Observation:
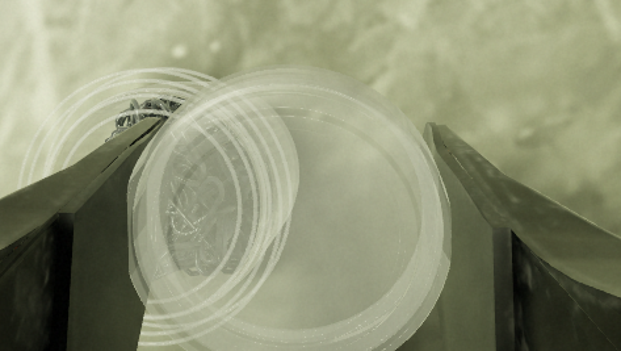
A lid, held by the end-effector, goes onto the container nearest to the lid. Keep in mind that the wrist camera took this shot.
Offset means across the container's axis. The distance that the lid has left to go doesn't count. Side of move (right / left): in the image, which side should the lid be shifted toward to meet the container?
Left
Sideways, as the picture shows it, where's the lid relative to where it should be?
Too far right
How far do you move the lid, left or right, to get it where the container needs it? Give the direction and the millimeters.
32.5 mm left
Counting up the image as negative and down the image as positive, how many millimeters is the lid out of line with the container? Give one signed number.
-1.7 mm
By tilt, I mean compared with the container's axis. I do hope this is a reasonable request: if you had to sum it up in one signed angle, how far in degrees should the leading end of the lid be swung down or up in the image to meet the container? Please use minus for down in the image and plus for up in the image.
-14°
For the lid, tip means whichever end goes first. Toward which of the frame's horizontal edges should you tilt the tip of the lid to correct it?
Toward the bottom edge
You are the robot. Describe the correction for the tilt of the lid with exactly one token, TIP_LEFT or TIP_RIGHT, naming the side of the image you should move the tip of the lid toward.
TIP_RIGHT
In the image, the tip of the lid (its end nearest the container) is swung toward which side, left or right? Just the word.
left
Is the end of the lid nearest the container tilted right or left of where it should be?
left
